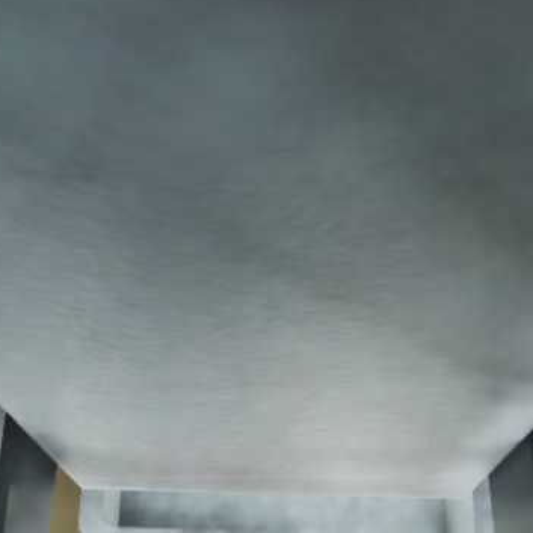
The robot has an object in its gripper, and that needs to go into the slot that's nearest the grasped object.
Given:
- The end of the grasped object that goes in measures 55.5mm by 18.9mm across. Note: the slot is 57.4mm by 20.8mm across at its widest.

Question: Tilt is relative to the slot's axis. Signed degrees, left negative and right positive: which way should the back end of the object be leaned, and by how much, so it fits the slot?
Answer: +4°
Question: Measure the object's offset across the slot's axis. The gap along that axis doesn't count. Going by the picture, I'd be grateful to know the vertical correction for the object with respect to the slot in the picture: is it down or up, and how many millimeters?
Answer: Down, 2 mm
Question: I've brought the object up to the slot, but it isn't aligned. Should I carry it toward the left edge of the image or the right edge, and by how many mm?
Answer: The right edge, 3 mm
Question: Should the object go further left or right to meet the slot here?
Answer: right
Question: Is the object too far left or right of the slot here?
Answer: left
